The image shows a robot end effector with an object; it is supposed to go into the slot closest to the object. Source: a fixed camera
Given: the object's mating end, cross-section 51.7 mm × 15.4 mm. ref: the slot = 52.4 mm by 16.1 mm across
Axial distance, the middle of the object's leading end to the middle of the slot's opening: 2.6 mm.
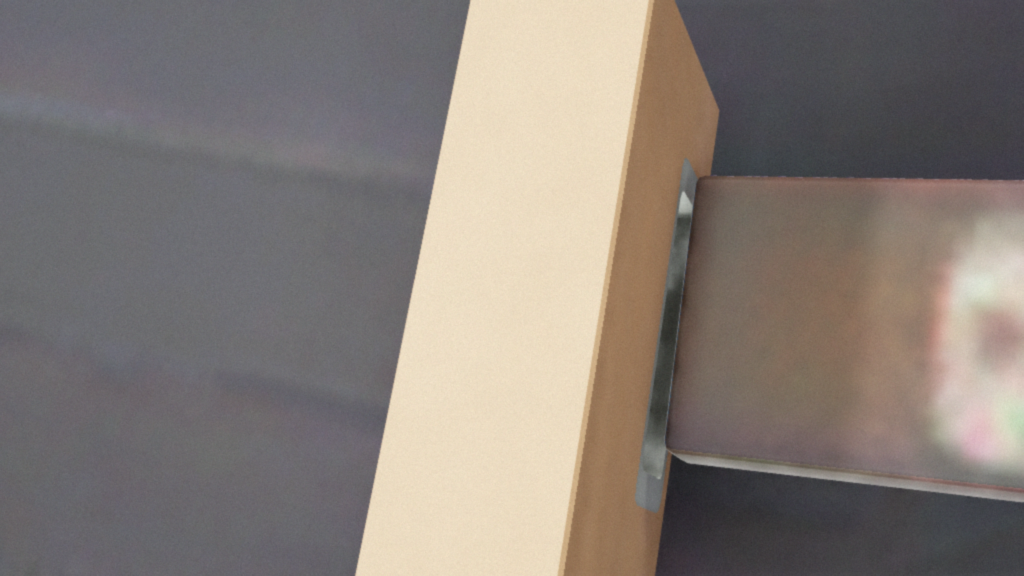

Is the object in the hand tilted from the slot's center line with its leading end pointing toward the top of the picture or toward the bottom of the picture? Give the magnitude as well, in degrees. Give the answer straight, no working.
1 degree down
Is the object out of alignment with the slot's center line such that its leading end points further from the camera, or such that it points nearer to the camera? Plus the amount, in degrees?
1 degree further
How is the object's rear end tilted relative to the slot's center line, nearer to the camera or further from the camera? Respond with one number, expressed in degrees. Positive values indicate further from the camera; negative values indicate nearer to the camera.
-1
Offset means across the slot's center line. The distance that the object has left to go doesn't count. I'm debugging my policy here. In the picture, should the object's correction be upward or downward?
Downward
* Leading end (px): (685, 317)
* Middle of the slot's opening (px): (671, 334)
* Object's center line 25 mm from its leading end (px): (825, 327)
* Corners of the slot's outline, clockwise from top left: (682, 187), (698, 216), (661, 480), (641, 469)
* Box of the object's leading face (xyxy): [658, 172, 709, 461]
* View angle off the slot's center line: 76 degrees
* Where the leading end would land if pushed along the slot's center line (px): (671, 316)
